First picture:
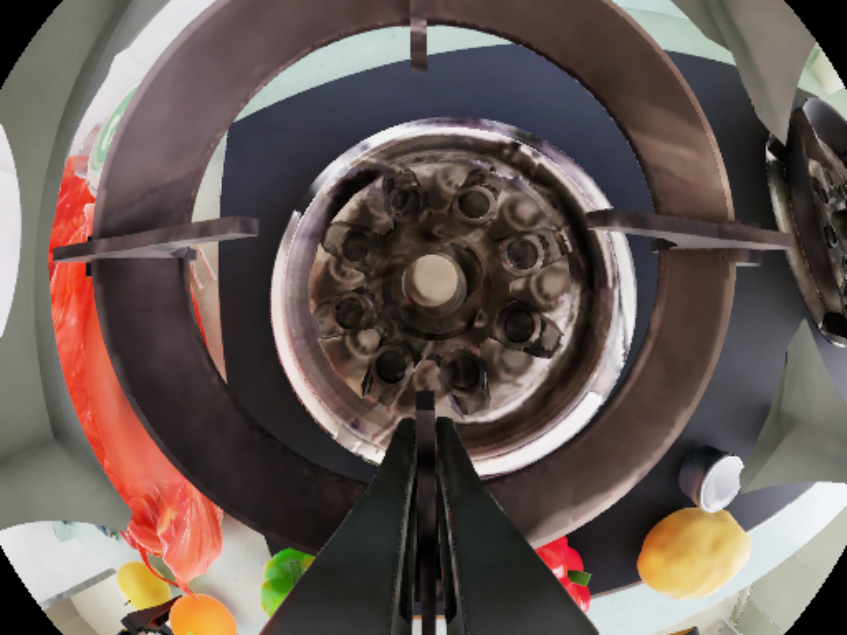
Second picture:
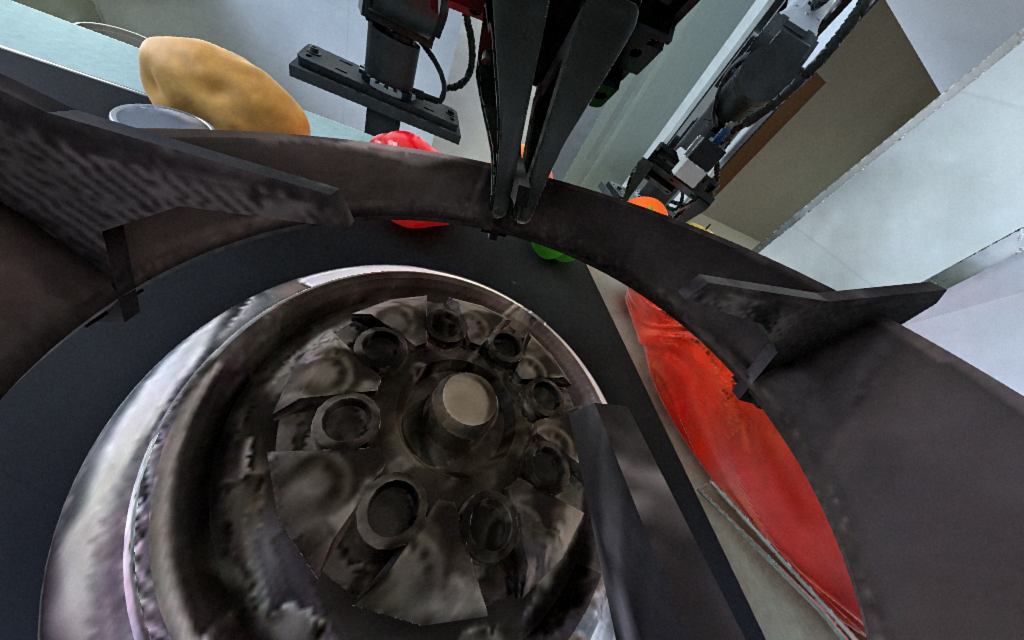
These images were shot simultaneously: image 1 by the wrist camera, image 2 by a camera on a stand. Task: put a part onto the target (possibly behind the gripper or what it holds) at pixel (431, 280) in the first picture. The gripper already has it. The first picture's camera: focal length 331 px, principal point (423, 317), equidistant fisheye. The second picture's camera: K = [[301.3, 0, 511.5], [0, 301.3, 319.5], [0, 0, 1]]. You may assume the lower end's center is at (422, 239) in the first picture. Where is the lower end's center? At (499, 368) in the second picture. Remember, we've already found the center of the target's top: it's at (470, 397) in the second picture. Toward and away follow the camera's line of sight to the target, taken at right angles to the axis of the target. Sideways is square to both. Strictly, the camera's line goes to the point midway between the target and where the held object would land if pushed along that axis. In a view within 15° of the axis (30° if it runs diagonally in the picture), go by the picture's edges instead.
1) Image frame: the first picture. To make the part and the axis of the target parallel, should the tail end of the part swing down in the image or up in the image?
Up
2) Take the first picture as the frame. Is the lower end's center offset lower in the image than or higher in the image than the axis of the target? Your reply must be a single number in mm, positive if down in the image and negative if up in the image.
-9
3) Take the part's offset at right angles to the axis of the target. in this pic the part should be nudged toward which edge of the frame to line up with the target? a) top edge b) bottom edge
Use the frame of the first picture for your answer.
b
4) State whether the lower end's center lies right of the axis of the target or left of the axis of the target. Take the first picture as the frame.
Right
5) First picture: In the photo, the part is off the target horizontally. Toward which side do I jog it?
The left side
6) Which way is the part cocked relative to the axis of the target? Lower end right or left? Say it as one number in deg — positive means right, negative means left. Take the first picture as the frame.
-9
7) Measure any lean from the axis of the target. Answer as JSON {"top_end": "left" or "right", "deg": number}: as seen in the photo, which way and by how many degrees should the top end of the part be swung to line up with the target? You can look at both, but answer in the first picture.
{"top_end": "left", "deg": 9}
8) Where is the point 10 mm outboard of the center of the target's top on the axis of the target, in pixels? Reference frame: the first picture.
(428, 276)
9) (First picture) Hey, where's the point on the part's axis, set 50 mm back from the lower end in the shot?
(421, 208)
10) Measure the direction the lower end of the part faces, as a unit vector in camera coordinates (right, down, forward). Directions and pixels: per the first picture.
[0.00, -0.09, 1.00]
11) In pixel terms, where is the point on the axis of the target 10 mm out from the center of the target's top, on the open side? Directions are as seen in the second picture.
(478, 386)
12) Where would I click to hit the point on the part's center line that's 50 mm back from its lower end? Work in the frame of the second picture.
(548, 236)
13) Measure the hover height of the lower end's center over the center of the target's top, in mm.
39 mm
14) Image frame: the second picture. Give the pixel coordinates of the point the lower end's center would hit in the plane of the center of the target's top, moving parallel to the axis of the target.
(464, 415)
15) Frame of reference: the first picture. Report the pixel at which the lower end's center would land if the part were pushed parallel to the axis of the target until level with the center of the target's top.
(435, 262)
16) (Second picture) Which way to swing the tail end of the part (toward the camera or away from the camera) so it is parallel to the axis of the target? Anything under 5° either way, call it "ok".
ok
